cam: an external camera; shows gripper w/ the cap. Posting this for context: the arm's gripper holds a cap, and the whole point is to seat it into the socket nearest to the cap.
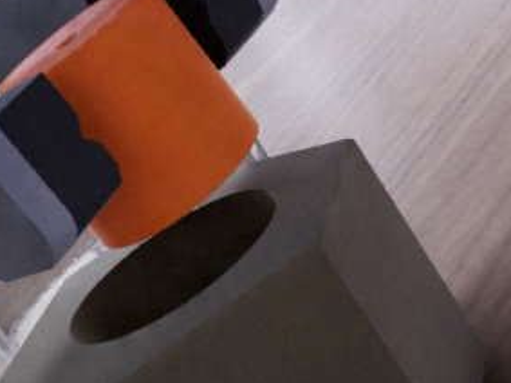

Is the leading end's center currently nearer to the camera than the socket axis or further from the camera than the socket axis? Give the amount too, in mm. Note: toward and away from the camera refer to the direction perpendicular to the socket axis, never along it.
6 mm further

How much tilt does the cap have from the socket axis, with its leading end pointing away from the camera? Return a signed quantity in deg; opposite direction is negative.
2

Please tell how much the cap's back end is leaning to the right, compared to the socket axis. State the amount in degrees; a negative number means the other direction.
-4

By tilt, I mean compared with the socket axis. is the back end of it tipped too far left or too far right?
left

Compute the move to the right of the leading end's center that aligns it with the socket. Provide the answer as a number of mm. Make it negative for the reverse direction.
-7

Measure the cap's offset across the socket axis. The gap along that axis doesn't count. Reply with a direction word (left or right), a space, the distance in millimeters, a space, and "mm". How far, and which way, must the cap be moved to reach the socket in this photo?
left 7 mm

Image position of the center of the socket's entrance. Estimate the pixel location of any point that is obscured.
(171, 263)

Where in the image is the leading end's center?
(178, 182)

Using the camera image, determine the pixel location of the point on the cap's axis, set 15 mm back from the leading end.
(109, 96)

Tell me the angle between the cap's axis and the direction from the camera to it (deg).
74

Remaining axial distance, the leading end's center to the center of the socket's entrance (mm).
7 mm

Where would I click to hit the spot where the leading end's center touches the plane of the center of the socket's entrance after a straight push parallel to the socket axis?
(206, 222)
